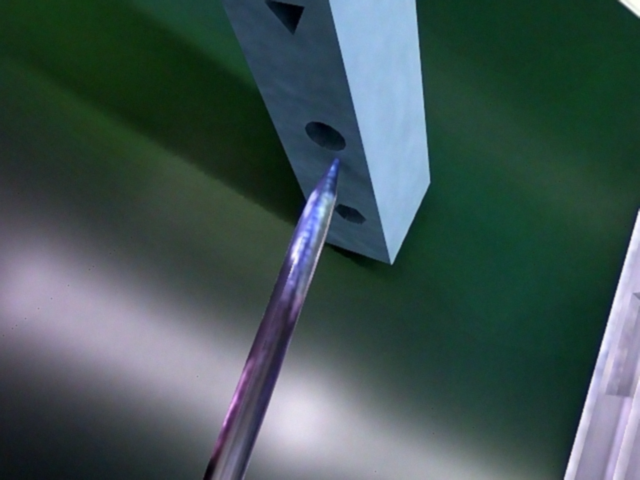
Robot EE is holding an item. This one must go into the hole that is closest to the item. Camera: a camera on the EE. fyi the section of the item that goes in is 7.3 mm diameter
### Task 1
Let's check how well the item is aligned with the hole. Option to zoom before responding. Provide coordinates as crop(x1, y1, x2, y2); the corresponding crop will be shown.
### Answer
crop(270, 80, 430, 240)
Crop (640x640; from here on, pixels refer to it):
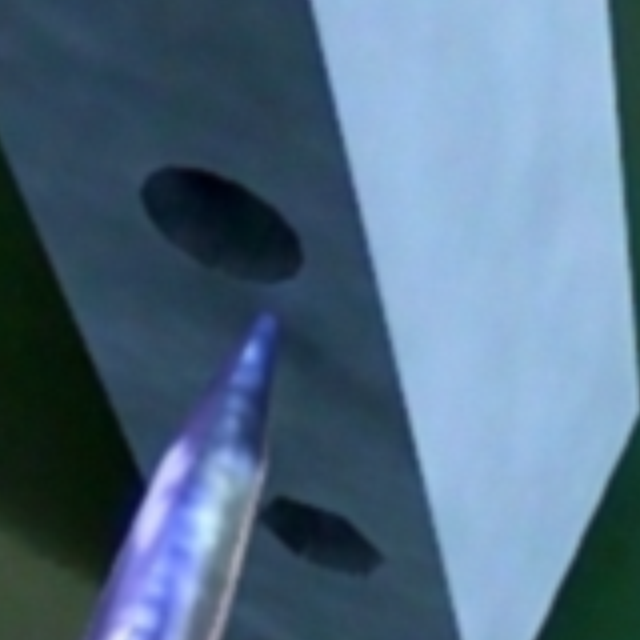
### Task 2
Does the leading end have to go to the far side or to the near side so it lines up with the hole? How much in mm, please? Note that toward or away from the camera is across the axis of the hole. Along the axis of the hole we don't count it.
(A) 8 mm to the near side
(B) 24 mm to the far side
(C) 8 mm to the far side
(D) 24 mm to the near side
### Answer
A
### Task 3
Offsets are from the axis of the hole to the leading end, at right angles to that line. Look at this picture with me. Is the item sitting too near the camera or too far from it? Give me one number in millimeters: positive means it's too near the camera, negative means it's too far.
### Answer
-8 mm
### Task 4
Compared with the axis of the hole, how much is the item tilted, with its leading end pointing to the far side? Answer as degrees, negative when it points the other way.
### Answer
7
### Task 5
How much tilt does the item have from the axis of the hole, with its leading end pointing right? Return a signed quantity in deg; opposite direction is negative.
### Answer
-7
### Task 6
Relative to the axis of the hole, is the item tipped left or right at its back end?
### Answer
Right
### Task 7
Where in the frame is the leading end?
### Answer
(265, 321)
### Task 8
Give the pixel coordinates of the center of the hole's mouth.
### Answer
(221, 226)
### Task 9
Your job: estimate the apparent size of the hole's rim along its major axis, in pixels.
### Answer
179
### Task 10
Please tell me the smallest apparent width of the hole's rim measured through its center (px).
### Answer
87
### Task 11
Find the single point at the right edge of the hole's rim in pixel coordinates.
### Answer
(300, 270)
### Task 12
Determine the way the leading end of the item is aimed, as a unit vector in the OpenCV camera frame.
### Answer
[0.29, -0.84, 0.45]
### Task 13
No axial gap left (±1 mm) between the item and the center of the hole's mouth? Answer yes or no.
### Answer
Yes
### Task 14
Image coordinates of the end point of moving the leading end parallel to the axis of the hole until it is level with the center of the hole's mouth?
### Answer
(268, 316)
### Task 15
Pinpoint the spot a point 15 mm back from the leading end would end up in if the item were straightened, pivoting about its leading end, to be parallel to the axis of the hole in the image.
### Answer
(174, 490)
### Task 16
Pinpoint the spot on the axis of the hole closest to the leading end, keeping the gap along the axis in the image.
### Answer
(218, 231)
